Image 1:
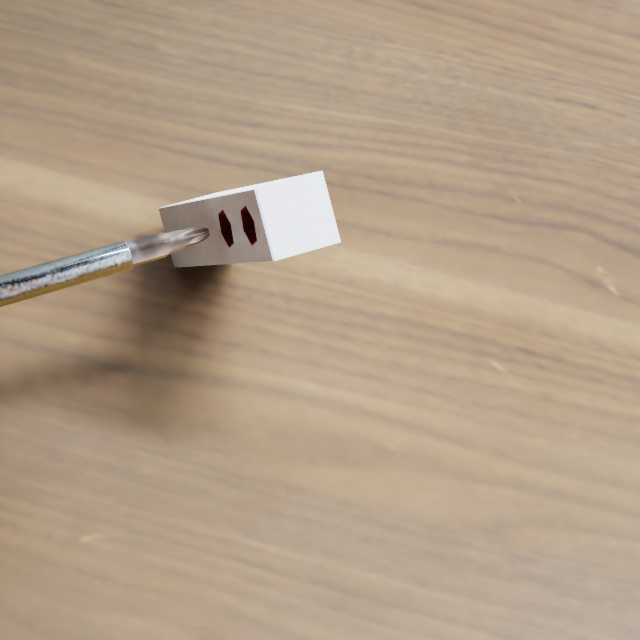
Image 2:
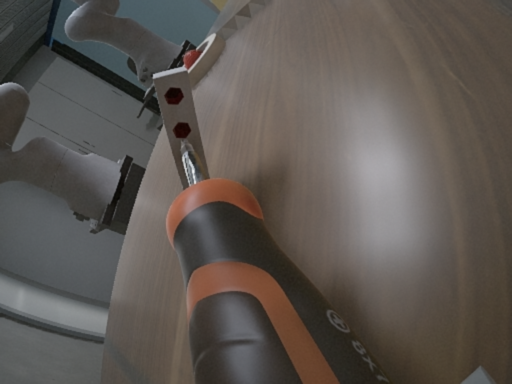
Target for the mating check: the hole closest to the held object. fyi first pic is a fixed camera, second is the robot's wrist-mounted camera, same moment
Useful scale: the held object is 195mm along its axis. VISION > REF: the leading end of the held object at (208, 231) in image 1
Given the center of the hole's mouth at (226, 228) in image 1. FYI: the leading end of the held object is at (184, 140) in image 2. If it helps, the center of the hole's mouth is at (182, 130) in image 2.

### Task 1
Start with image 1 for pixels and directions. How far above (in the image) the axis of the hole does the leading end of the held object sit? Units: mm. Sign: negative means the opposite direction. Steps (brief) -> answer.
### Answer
Leading end at (208, 231), hole at (226, 228)
Gap along the axis ≈ 3.7 mm
Pushed straight in, it lands at (220, 228)
Its miss has a component of 2.0 px up in the image
Scale that way ≈ 3.54 px/mm
Offset = 2.0 / 3.54 = 0.6 mm
=> +0.6

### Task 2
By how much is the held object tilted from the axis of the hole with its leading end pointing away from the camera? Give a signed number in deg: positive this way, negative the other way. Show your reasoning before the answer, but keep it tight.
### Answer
If it were straight, the held object would be seen about 74° from end-on
It's seen about 73° from end-on
Its back end leans 74 - 73 = 1° towards the camera, so its leading end points away from the camera
=> +1

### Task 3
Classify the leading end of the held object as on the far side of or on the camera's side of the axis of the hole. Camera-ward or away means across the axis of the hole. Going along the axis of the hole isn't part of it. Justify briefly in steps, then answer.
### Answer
Image 1: leading end at (208, 231), hole at (226, 228)
Image 2: leading end at (184, 140), hole at (182, 130)
Let g be the gap along the axis, d the offset away from image 1's camera, and s the offset downward in image 1
s ≈ -0.6 mm
In image 1 it looks 5.1 mm out along the axis: 0.96 g + 0.28 d = 5.1
In image 2 it looks 6.4 mm out along the axis: 0.36 g + 0.93 d + 0.02 s = 6.4
Solving: g = 3.7 mm, d = 5.5 mm
=> far side
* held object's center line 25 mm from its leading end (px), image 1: (125, 255)
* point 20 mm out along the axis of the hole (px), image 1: (159, 247)
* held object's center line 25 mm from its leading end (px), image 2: (190, 158)
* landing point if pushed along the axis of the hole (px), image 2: (183, 138)
